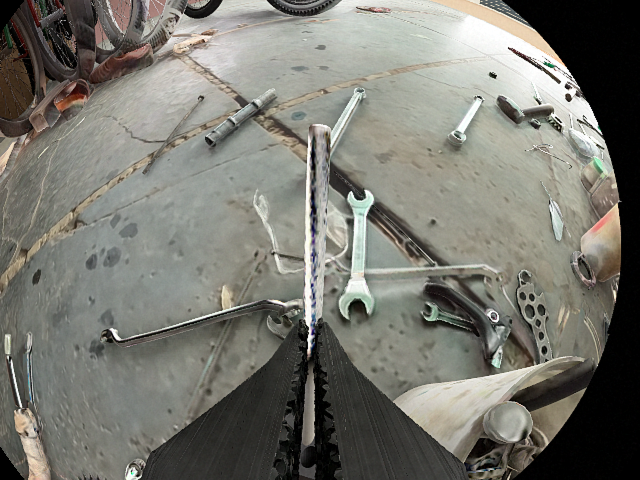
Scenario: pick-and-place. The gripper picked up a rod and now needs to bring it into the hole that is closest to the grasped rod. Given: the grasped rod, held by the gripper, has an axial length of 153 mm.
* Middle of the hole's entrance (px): [309, 456]
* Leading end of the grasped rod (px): [308, 437]
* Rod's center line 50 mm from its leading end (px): [310, 383]
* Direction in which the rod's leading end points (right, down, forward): [-0.04, 0.96, 0.29]
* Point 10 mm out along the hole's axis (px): [309, 450]
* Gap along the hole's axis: 21.0 mm
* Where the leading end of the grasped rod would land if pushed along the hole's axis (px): [308, 452]

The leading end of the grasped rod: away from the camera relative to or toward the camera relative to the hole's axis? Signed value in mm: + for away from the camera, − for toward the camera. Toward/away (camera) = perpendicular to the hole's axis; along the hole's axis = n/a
+3.4

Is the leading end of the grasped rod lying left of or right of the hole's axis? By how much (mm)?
Left, 0.8 mm

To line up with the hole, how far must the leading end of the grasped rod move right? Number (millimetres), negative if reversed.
+0.8

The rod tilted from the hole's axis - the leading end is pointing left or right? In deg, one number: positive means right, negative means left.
-1

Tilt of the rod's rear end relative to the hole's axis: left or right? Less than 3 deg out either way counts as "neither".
neither
